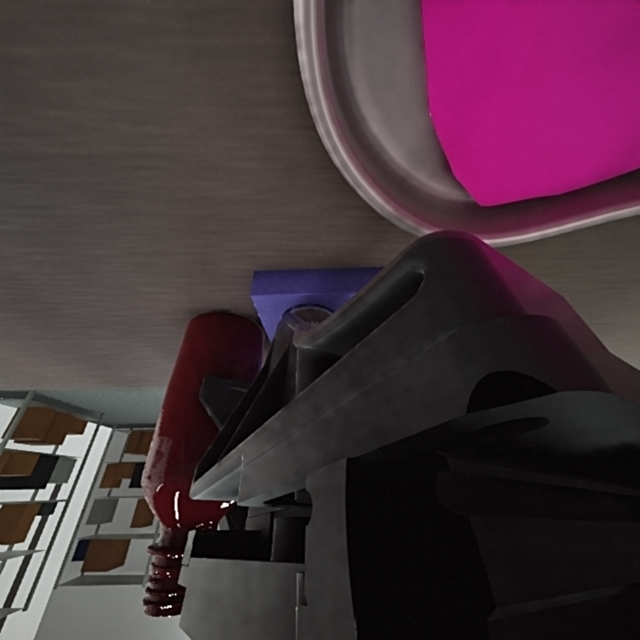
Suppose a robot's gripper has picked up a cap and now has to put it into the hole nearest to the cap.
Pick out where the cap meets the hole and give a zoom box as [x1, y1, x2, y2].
[240, 270, 360, 390]
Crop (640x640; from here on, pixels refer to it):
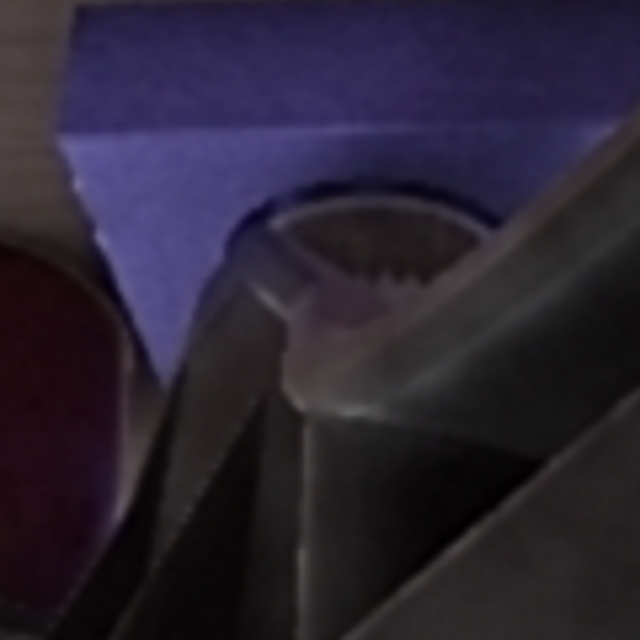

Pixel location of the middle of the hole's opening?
(372, 263)

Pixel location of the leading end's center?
(372, 292)

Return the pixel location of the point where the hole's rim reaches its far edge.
(371, 334)

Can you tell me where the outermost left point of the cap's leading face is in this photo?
(224, 293)

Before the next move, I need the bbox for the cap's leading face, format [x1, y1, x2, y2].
[224, 192, 517, 377]

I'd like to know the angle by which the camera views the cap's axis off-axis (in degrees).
51

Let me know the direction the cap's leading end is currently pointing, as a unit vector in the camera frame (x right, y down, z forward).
[-0.04, -0.77, 0.64]

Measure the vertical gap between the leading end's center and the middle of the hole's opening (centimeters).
0.4

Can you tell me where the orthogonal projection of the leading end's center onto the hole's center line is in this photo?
(372, 295)

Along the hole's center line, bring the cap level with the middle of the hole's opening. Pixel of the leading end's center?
(372, 260)

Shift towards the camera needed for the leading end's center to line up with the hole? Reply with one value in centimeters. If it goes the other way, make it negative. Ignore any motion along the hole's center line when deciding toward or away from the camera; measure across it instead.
-0.1

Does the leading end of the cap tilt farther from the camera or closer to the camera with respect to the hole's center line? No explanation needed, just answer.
farther

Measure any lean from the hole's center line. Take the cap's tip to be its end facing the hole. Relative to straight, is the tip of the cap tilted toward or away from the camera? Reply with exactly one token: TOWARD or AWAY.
AWAY
